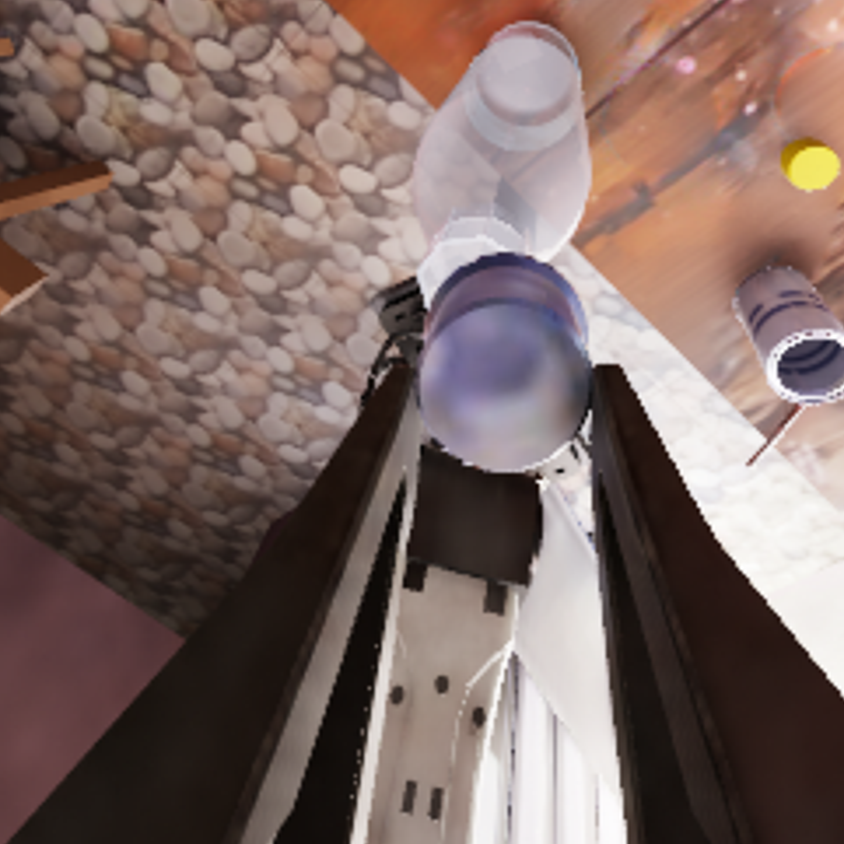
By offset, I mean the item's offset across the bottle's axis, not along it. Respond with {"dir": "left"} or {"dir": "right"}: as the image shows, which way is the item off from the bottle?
{"dir": "right"}
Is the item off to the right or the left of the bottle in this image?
The right
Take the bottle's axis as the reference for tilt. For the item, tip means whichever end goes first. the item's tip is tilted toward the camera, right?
no
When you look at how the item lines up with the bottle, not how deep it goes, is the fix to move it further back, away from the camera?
Yes
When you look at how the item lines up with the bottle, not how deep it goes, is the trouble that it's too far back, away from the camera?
No
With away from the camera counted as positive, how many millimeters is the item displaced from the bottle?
-3 mm
